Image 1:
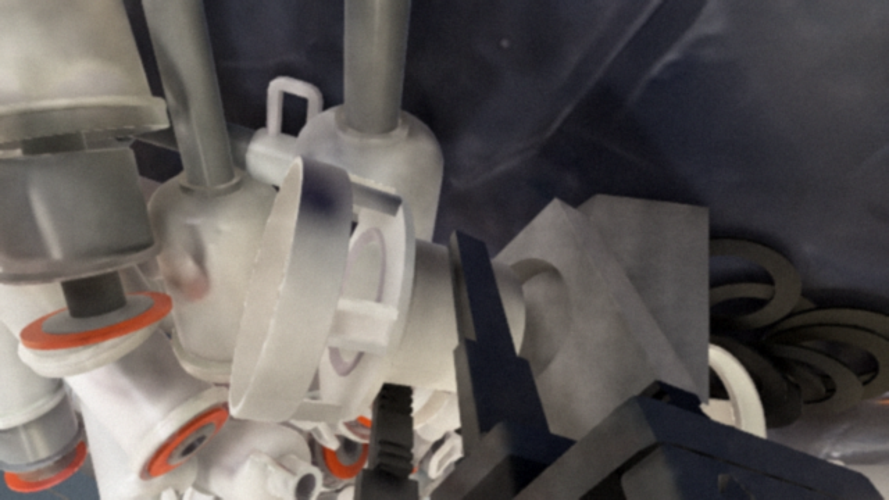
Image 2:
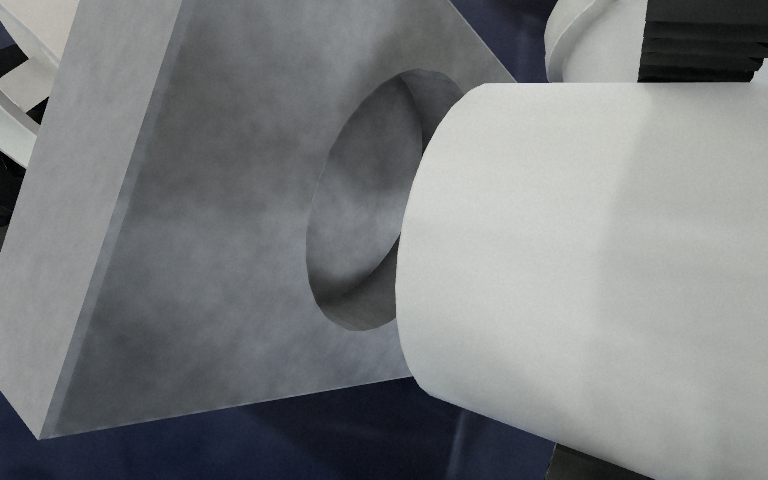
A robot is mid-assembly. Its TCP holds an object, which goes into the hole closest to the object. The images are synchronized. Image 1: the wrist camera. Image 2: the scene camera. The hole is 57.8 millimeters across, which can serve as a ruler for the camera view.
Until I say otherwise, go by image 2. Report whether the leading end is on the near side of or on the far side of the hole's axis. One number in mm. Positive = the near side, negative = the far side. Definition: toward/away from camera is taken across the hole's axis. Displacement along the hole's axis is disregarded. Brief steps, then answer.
Image 2: leading end at [478, 243], hole at [404, 207]
Image 1: leading end at [485, 326], hole at [516, 320]
Let g be the gap along the axis, d the offset away from image 2's camera, and s the offset downward in image 2
s ≈ 1.6 mm
In image 2 it looks 13.7 mm out along the axis: 0.84 g + 0.54 d = 13.7
In image 1 it looks 6.9 mm across the axis (down is positive): -0.62 d - 0.79 s = 6.9
Solving: g = 24.8 mm, d = -13.2 mm
=> 13.2
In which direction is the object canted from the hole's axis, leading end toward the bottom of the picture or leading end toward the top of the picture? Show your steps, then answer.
Leading end at [478, 243]
30 mm back along its center line: [680, 280]
If it were straight, that would be at [669, 316]
The difference has a component of 37.6 px toward the top of the picture
At about 7.33 px/mm, that's 37.6 / 7.33 = 5.1 mm
Its tail end leans asin(5.1 / 30) = 10° that way, so its leading end points toward the bottom of the picture
=> down
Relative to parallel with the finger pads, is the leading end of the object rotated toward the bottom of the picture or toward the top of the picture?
down
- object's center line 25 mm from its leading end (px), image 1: [428, 314]
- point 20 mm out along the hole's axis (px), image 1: [483, 306]
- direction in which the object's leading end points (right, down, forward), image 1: [0.87, 0.24, 0.43]
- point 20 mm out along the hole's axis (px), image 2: [486, 237]
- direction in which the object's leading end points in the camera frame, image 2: [-0.82, -0.16, 0.54]
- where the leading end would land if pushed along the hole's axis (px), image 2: [368, 202]
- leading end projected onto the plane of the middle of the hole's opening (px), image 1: [528, 342]
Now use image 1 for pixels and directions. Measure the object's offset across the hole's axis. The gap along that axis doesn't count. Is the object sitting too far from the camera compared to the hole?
No
